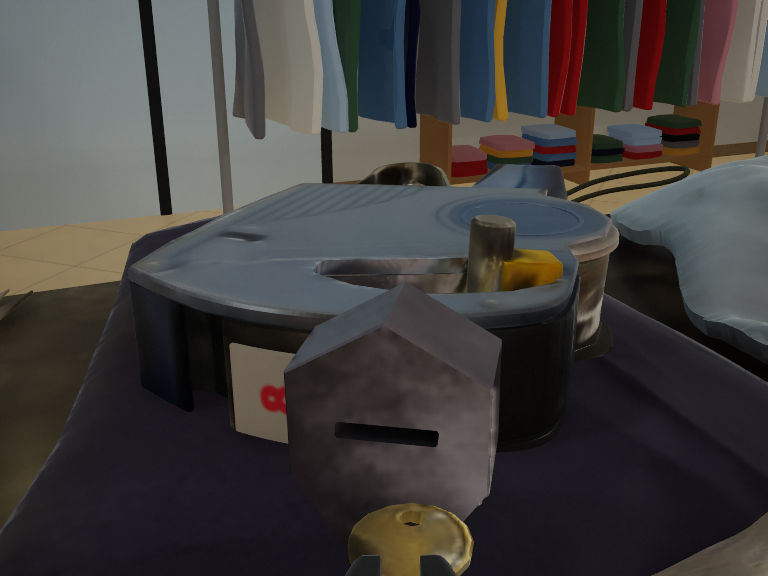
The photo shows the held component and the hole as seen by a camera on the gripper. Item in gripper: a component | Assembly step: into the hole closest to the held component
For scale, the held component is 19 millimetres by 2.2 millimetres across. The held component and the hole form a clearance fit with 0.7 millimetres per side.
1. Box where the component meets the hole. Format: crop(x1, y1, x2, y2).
crop(280, 266, 590, 576)
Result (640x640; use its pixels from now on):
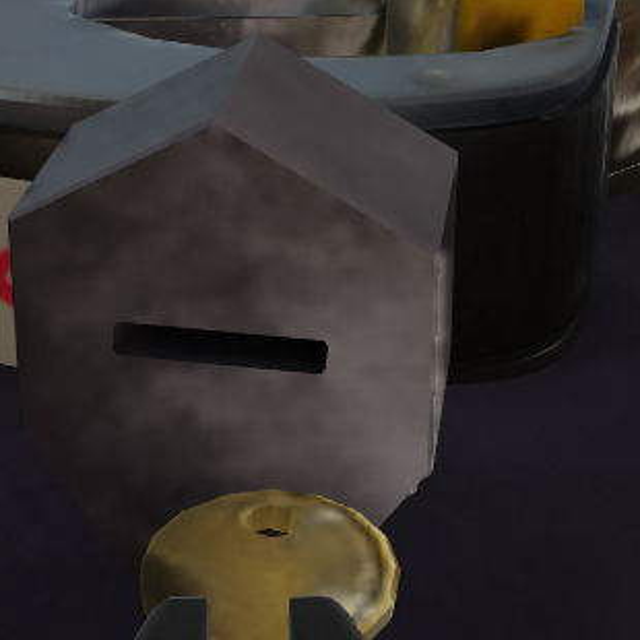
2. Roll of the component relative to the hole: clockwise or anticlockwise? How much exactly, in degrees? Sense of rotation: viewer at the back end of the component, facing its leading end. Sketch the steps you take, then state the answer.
Across its leading end, its midline runs from (203, 498) to (332, 497)
Matched to the hole, that would run from (203, 497) to (332, 498)
So it's rolled about 1° anticlockwise
Answer: 1 degree anticlockwise
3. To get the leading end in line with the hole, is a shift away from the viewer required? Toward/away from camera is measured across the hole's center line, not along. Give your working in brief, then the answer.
Leading end at (268, 498), hole at (218, 347)
Gap along the axis ≈ 24.5 mm
Pushed straight in, it lands at (315, 338)
Its miss has a component of 42.2 px toward the viewer
Scale that way ≈ 9.34 px/mm
Offset = 42.2 / 9.34 = 4.5 mm
Answer: Yes
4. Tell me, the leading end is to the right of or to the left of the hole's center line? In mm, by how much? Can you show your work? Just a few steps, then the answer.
Leading end at (268, 498), hole at (218, 347)
Gap along the axis ≈ 24.5 mm
Pushed straight in, it lands at (315, 338)
Its miss has a component of 88.7 px to the right
Scale that way ≈ 10.95 px/mm
Offset = 88.7 / 10.95 = 8.1 mm
Answer: 8.1 mm right
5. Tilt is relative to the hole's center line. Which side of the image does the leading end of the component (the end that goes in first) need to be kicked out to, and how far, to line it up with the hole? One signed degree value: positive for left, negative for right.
-9°
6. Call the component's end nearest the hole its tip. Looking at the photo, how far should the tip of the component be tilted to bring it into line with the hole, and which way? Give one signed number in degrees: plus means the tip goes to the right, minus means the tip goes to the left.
9°
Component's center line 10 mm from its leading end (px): (265, 582)
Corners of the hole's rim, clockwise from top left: (110, 320), (328, 341), (328, 375), (112, 354)
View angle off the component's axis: 36 degrees
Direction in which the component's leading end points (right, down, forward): [0.05, -0.36, 0.93]
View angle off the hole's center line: 33 degrees
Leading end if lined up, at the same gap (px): (155, 506)
